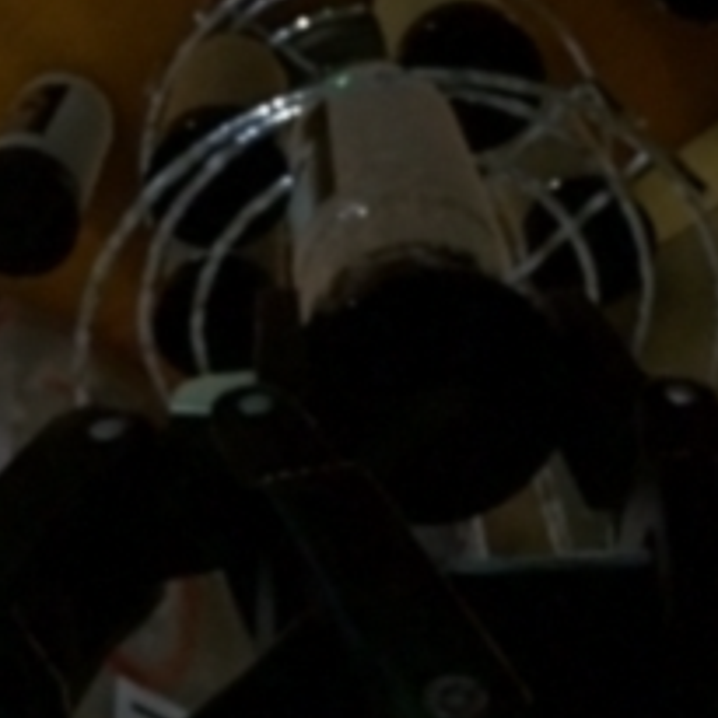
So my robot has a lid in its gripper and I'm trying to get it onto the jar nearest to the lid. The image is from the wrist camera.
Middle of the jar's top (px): (405, 293)
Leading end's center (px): (424, 376)
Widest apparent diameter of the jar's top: 218 px
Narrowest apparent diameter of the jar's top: 183 px
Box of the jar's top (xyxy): [296, 195, 512, 380]
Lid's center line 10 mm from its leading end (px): (433, 400)
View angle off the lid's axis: 24.3°
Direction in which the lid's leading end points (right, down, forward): [0.00, -0.29, 0.96]
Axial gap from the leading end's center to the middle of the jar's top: 25.9 mm
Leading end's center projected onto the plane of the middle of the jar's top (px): (408, 295)
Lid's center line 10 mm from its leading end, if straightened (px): (432, 413)

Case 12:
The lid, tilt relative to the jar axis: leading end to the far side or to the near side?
Far side

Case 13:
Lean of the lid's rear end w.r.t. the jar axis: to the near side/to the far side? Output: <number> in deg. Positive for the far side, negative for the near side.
-13.8
